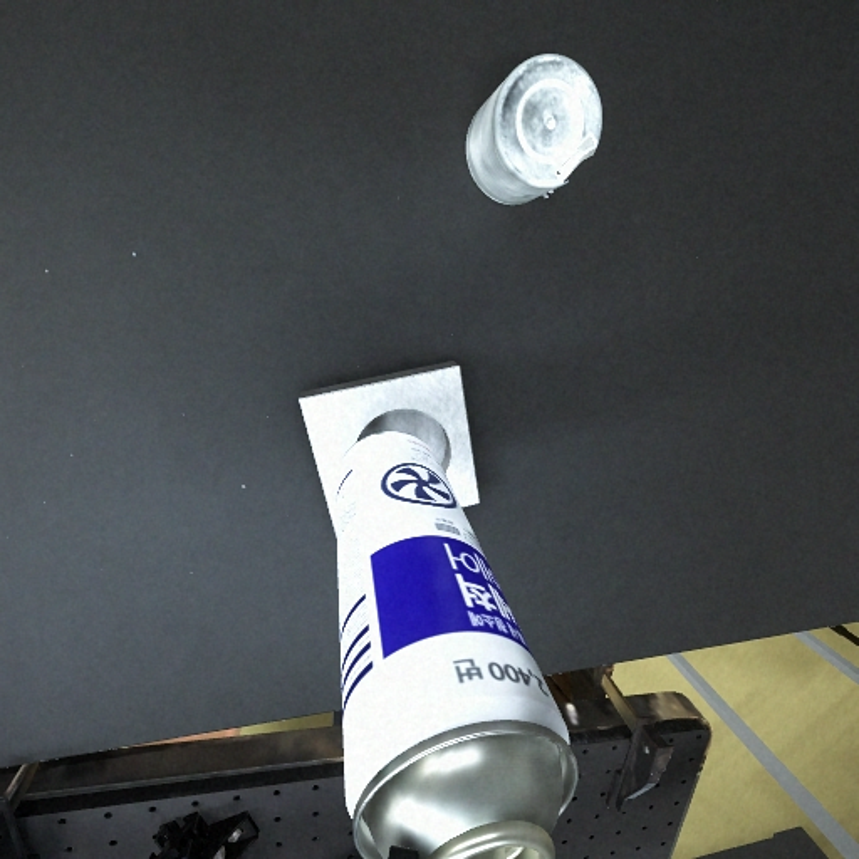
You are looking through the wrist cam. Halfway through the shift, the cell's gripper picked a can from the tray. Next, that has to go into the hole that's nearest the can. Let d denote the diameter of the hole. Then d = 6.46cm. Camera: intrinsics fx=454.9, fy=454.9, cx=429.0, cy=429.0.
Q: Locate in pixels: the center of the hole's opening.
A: [403, 456]

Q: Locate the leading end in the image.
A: [388, 476]

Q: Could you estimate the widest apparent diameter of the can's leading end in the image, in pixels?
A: 102 px

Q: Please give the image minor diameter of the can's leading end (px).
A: 87 px

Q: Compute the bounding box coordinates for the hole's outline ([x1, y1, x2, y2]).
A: [353, 408, 450, 501]

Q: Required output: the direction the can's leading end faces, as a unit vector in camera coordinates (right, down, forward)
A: [-0.20, -0.40, 0.90]

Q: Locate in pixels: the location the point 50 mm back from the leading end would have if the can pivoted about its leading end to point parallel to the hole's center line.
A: [400, 518]

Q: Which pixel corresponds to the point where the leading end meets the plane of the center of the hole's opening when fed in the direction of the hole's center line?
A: [382, 454]

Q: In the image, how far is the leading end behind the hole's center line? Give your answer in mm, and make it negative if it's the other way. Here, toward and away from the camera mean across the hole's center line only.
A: -6

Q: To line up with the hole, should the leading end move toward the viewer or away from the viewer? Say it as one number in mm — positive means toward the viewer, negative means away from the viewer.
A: -6

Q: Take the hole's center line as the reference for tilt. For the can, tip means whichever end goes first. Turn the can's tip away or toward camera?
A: away
